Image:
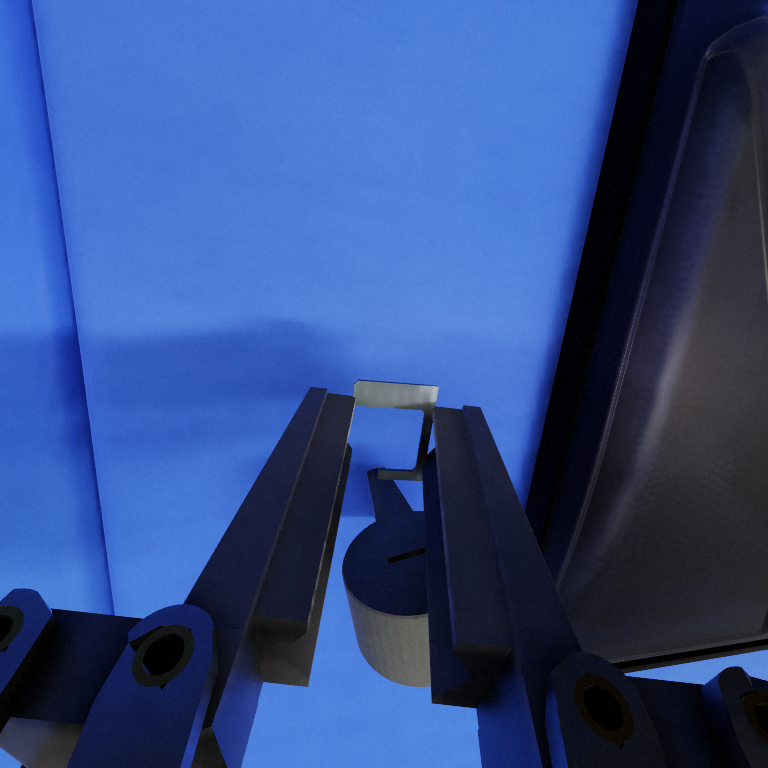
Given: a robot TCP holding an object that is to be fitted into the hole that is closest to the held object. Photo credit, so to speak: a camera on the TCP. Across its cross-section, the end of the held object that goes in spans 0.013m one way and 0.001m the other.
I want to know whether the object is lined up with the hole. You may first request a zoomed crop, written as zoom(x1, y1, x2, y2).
zoom(250, 330, 500, 580)
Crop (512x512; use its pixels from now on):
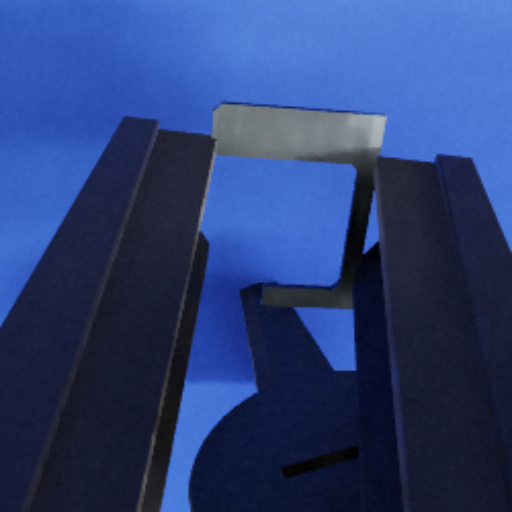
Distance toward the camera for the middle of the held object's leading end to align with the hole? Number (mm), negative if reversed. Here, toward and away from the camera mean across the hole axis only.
1.6
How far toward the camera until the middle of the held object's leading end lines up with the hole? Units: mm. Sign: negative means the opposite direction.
1.6
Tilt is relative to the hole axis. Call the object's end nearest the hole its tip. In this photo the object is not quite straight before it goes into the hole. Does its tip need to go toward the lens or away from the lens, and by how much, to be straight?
Toward the lens, 3°
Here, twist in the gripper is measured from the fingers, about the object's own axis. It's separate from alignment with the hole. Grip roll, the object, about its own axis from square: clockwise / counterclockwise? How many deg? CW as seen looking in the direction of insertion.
counterclockwise, 7°
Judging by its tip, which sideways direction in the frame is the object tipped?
Left
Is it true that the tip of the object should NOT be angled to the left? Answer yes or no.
yes
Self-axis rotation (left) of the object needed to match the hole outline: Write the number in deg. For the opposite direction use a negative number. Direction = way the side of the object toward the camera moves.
-7
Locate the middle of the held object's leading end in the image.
[307, 305]
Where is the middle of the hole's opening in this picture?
[329, 459]
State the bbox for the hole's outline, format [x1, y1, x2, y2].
[280, 440, 378, 478]
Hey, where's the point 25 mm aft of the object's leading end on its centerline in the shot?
[331, 140]
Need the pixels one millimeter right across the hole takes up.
6.8
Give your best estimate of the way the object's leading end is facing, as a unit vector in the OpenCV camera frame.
[-0.11, 0.94, 0.33]
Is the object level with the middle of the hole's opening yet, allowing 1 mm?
no
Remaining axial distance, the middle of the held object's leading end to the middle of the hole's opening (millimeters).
25.1 mm
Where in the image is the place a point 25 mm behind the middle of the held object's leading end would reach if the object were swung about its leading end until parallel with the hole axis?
[281, 138]
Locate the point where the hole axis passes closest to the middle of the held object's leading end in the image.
[307, 311]
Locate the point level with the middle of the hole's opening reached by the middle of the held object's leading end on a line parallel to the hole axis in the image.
[329, 451]
